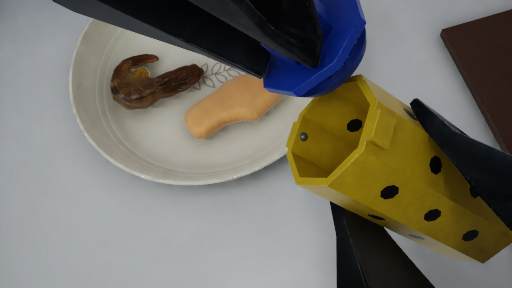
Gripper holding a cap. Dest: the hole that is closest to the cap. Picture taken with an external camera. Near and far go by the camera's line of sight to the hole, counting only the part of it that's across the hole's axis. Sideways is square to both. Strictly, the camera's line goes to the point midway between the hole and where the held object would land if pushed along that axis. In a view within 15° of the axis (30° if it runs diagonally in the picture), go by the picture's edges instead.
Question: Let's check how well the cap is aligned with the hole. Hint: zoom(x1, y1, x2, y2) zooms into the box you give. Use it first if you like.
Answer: zoom(180, 0, 460, 280)
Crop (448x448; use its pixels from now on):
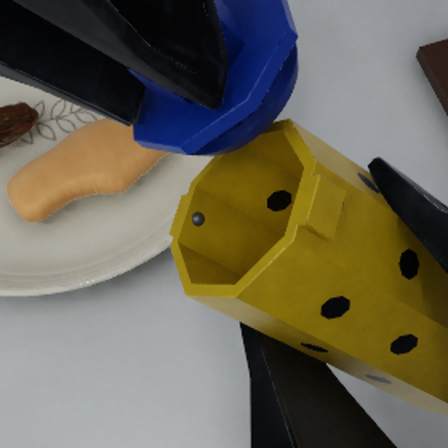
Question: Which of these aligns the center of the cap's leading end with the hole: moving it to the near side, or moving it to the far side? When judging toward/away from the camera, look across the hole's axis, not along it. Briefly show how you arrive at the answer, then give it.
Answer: Leading end at (239, 98), hole at (235, 208)
Gap along the axis ≈ 7.1 mm
Pushed straight in, it lands at (259, 111)
Its miss has a component of 31.8 px to the far side
Scale that way ≈ 2.21 px/mm
Offset = 31.8 / 2.21 = 14.4 mm
Answer: near side
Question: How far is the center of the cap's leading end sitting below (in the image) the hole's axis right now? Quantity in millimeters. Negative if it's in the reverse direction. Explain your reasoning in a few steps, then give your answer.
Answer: Leading end at (239, 98), hole at (235, 208)
Gap along the axis ≈ 7.1 mm
Pushed straight in, it lands at (259, 111)
Its miss has a component of 94.8 px toward the top of the picture
Scale that way ≈ 4.07 px/mm
Offset = 94.8 / 4.07 = 23.3 mm
Answer: -23.3
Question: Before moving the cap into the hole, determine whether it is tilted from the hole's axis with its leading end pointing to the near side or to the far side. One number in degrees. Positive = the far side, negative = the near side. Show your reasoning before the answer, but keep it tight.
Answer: If it were straight, the cap would be seen about 60° from end-on
It's seen about 56° from end-on
Its back end leans 60 - 56 = 4° to the near side, so its leading end points to the far side
Answer: 4
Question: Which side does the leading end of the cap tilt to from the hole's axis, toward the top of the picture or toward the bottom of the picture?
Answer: down
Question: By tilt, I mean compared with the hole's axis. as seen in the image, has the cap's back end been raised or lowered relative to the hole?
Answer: it's been raised.
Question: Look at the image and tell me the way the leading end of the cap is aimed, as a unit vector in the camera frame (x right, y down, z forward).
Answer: [0.69, 0.48, 0.55]
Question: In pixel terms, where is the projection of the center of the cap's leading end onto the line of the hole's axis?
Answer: (214, 195)
